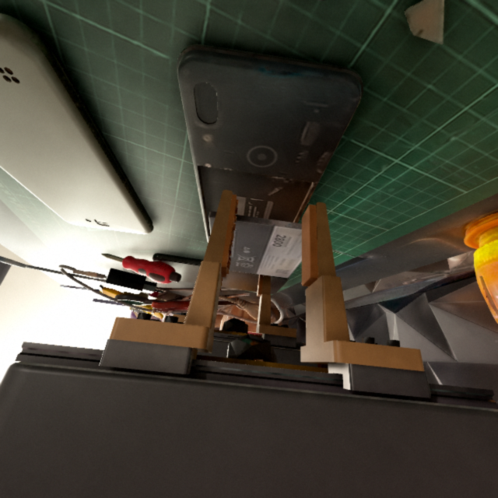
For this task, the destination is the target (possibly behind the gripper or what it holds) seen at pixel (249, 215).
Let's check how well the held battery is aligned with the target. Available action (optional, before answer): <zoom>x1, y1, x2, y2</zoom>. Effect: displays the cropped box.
<zoom>130, 60, 420, 350</zoom>
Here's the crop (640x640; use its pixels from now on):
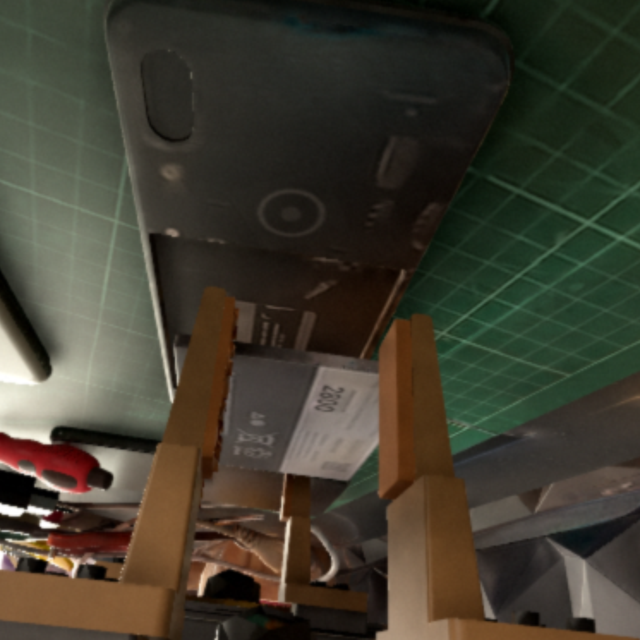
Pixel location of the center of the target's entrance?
[264, 342]
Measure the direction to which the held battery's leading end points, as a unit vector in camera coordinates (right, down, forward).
[0.10, -0.90, 0.42]
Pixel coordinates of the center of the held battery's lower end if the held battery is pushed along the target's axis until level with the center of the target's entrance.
[289, 352]
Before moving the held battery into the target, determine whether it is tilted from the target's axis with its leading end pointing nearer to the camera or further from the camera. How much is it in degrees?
0°
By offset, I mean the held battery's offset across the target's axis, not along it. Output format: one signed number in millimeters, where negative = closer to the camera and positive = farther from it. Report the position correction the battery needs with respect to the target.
-3.9
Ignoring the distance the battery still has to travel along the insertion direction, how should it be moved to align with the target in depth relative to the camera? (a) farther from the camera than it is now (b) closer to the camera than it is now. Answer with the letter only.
b
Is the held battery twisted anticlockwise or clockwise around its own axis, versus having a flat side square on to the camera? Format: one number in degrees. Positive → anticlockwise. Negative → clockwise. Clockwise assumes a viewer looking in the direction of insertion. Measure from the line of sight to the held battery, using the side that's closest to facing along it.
-5
